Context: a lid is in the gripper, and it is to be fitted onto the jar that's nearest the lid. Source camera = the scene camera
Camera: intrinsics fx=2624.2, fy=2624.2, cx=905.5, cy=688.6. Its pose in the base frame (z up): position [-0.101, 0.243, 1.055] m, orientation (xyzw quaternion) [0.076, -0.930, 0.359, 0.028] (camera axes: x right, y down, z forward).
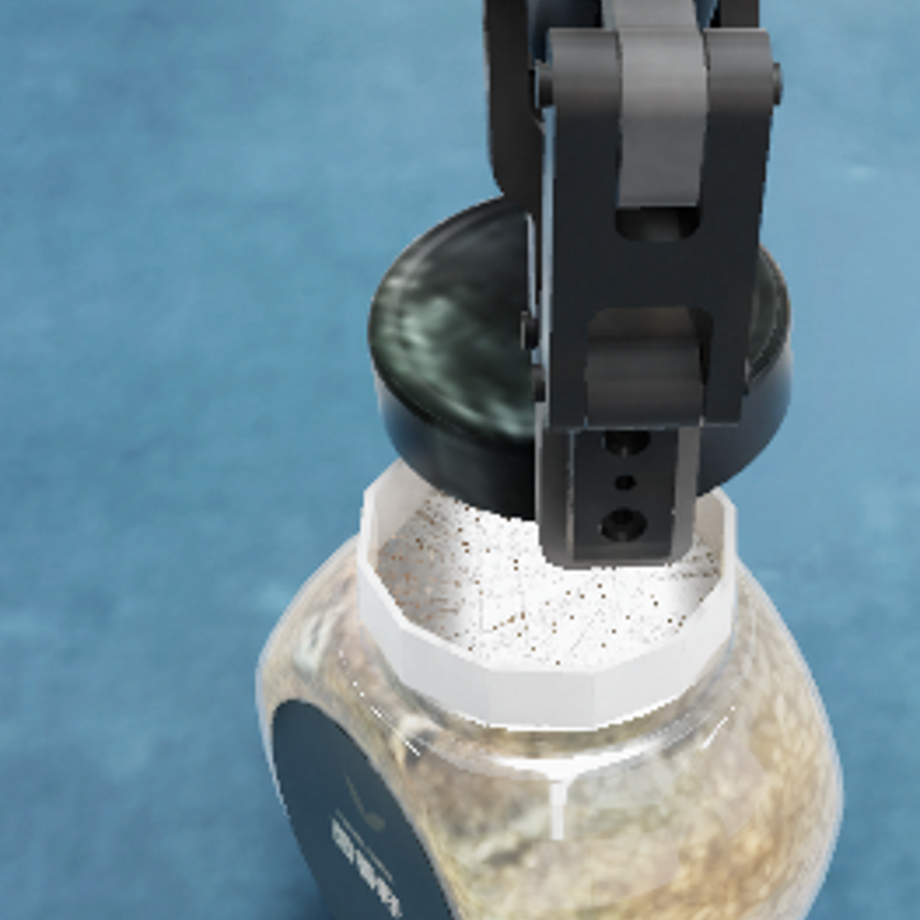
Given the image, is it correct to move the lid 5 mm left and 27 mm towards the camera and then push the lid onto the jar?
No. Tilt the lid's top 5° right, pivoting on its leading end. Then make that move, and guide it straight on.
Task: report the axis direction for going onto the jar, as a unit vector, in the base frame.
[0.00, 0.00, -1.00]
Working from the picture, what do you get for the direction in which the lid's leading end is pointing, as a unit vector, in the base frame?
[-0.10, 0.00, -1.00]
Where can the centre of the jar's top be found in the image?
(548, 533)
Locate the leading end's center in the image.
(587, 383)
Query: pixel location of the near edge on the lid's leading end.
(585, 526)
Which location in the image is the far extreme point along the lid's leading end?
(588, 255)
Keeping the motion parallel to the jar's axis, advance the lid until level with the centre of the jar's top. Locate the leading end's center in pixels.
(586, 411)
